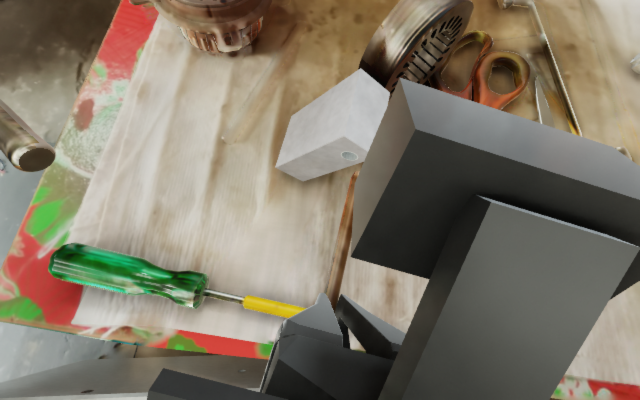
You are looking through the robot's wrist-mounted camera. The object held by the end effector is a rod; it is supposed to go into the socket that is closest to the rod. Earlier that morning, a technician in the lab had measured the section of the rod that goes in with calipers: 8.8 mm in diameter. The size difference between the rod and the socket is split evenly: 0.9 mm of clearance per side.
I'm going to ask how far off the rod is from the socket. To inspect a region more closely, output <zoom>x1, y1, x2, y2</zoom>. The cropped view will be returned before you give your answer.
<zoom>320, 130, 420, 230</zoom>
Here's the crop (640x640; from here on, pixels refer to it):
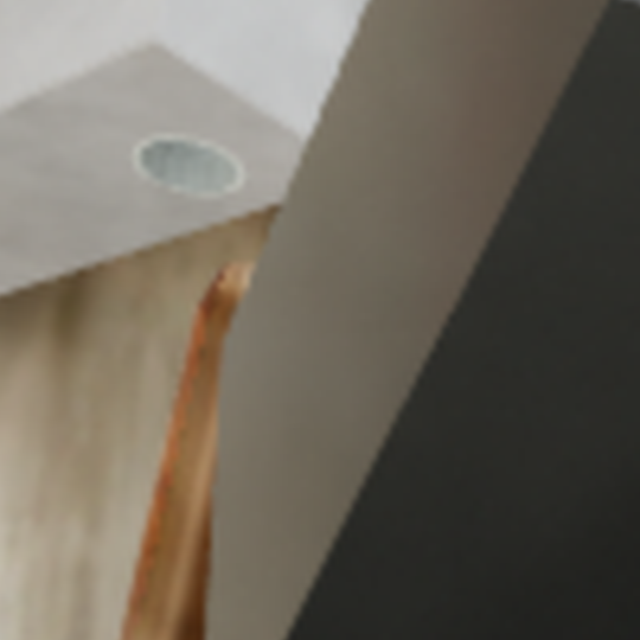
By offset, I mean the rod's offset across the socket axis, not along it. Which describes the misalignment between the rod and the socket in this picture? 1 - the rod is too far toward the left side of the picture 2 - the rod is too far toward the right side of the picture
2
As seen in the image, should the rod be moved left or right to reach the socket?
Left
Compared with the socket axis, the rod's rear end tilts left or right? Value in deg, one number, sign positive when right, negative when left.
0
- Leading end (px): (247, 277)
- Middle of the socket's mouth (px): (188, 166)
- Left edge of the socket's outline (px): (137, 155)
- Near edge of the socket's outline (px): (192, 141)
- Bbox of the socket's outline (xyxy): [137, 140, 239, 192]
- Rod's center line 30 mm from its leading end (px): (185, 552)
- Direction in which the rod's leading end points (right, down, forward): [0.24, -0.92, 0.32]
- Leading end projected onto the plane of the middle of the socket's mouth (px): (266, 192)
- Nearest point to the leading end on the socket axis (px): (168, 252)
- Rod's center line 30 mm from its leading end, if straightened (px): (187, 553)
